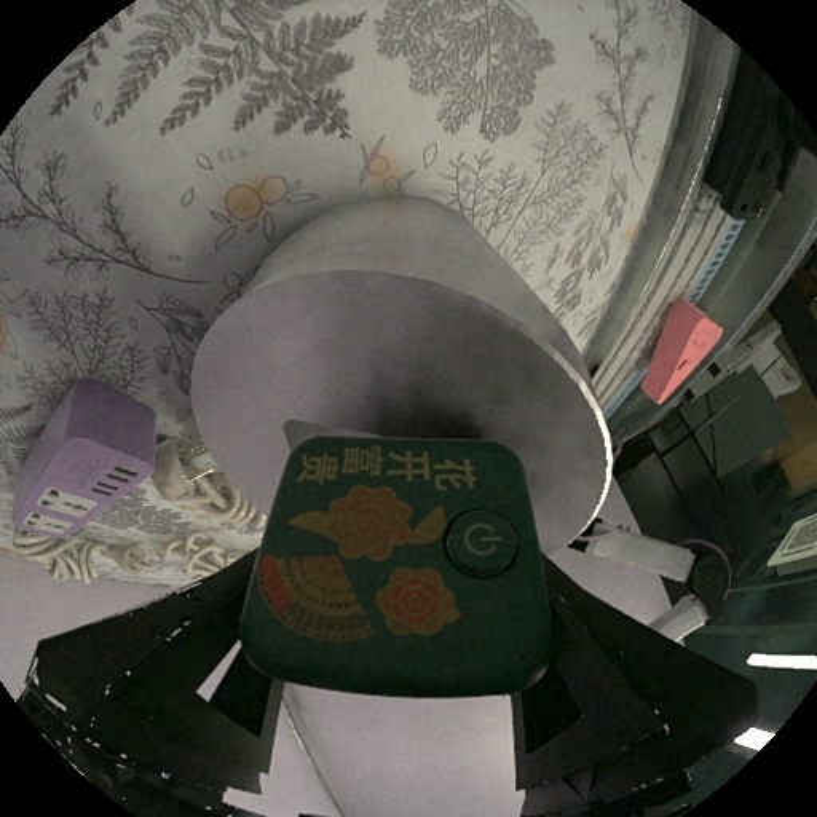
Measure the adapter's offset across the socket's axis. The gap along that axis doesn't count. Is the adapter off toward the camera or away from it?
toward
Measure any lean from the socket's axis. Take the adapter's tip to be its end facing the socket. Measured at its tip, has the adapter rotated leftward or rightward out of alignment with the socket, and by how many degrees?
Leftward, 10°
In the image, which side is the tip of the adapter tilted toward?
Left
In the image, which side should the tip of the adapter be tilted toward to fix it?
Right
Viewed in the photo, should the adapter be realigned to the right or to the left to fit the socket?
Left
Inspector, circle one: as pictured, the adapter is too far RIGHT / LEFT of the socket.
Right
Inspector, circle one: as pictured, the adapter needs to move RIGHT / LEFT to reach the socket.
Left
